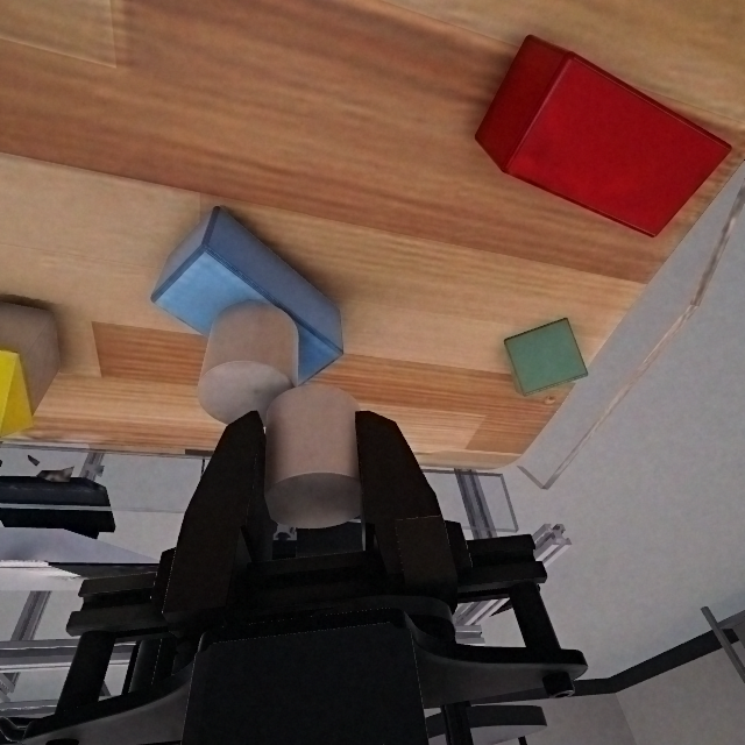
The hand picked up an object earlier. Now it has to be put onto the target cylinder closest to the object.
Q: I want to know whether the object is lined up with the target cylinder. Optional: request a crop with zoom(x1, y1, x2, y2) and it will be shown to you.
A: zoom(110, 220, 470, 580)
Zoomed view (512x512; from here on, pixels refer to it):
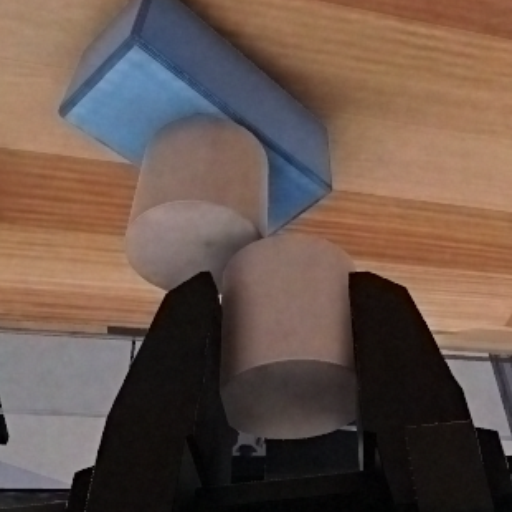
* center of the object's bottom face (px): [290, 278]
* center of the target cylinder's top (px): [196, 253]
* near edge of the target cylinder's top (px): [195, 201]
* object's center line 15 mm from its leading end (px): [292, 337]
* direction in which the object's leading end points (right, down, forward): [-0.11, -0.70, 0.70]
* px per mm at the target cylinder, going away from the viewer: 3.3
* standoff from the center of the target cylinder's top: 2 mm
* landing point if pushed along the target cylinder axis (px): [290, 270]
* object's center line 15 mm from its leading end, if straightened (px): [292, 336]

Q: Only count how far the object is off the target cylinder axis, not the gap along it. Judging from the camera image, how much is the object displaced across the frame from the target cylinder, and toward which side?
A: 20 mm toward the right

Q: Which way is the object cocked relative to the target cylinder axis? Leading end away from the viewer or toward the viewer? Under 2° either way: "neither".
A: neither

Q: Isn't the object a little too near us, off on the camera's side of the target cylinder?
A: No

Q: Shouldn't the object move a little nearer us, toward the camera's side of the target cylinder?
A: Yes
